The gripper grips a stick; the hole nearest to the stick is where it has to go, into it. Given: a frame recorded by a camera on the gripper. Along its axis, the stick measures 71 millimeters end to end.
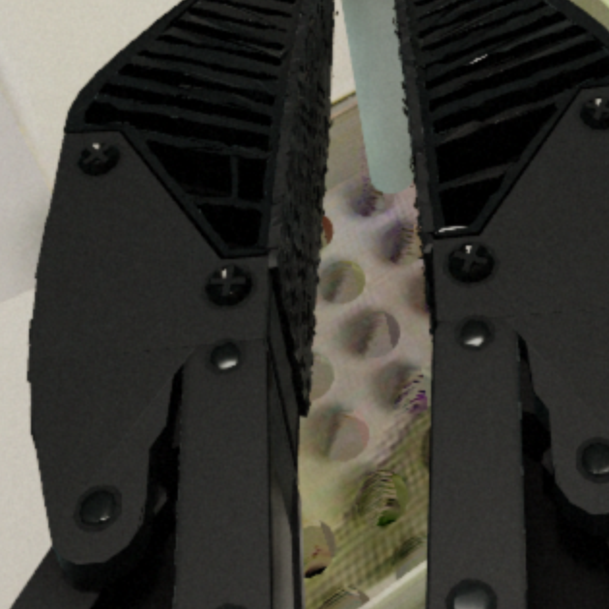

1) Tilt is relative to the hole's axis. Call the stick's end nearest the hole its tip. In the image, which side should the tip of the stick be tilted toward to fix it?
Right
